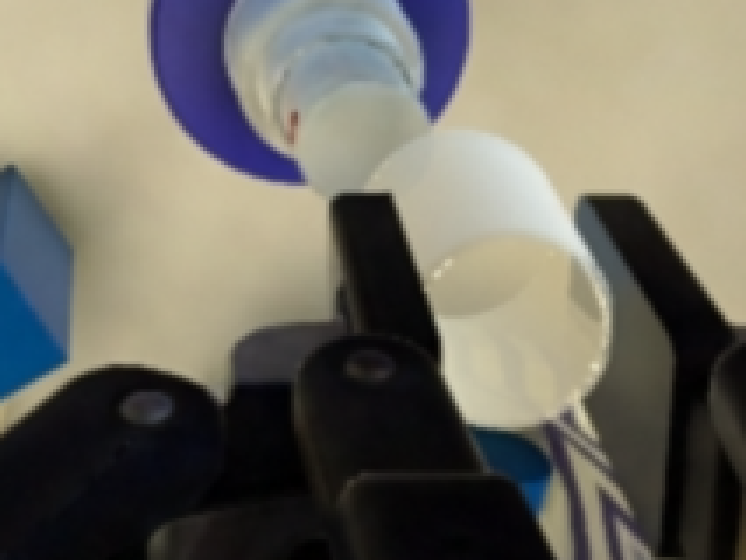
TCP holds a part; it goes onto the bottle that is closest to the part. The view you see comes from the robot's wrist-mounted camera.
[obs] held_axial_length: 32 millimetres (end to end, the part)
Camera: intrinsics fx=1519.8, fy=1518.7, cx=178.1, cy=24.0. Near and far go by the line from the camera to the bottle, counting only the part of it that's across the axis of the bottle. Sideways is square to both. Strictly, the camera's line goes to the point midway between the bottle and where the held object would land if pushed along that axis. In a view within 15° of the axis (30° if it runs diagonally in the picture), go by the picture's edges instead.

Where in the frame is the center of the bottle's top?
(365, 146)
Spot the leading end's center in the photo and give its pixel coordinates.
(456, 227)
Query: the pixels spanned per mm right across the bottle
8.1
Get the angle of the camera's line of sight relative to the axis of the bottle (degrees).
22.1
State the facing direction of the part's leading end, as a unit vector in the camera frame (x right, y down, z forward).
[0.01, -0.20, 0.98]
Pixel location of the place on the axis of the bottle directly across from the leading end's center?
(377, 171)
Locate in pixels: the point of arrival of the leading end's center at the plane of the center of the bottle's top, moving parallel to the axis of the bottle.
(441, 200)
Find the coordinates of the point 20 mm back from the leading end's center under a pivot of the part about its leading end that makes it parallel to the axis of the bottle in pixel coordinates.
(496, 300)
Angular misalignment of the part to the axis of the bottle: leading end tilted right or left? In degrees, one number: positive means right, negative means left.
0.8
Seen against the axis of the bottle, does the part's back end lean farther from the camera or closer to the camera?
closer
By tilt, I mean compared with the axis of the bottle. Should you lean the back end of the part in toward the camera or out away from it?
away
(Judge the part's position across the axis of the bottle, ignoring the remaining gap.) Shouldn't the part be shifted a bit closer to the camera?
Yes
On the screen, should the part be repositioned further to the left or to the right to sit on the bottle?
It should be repositioned further to the left.
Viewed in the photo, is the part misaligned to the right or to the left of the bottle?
Right
